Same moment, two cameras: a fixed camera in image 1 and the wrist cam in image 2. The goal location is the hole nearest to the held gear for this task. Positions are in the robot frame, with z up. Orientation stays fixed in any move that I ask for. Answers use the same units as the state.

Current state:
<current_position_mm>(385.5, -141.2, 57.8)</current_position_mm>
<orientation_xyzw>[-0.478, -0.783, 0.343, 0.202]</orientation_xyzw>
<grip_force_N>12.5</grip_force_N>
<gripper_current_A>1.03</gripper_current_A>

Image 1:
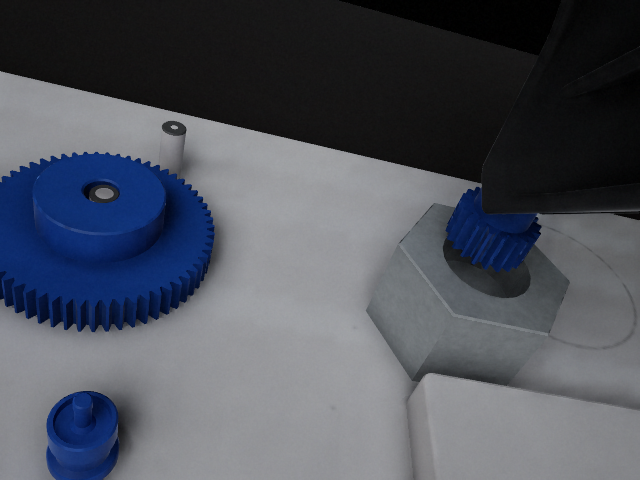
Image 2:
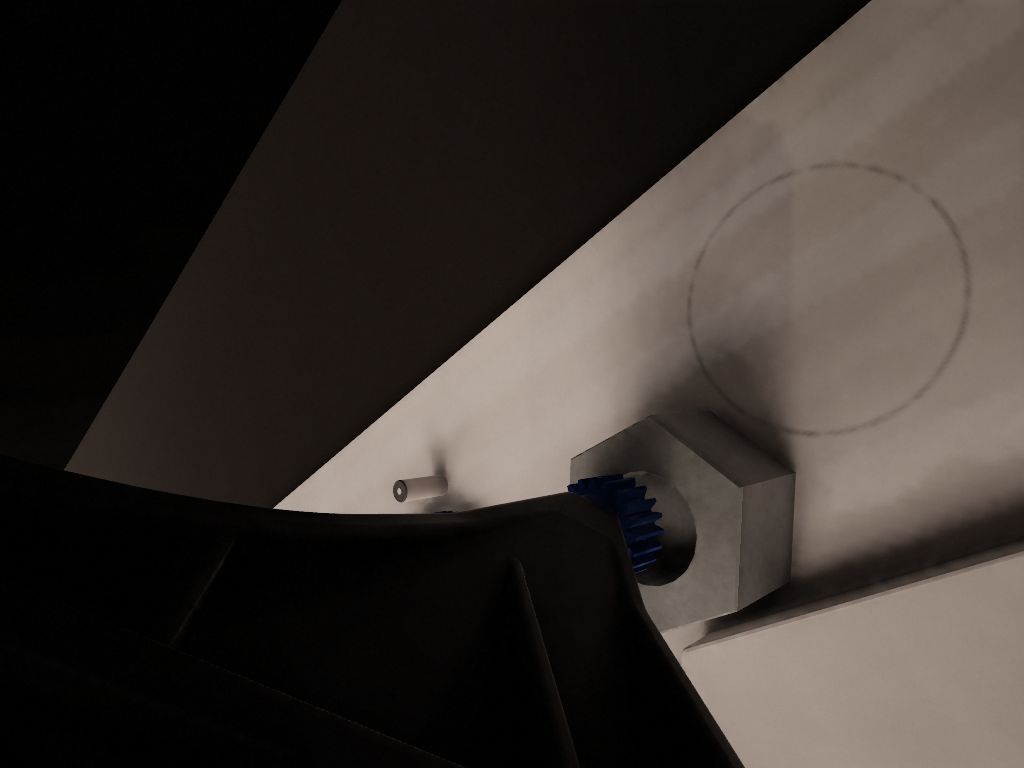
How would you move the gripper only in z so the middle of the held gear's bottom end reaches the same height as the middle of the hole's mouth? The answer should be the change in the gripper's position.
(0.0, 0.0, -4.4)
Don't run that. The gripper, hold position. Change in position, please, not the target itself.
(0.0, 0.0, 0.0)
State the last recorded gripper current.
1.03 A
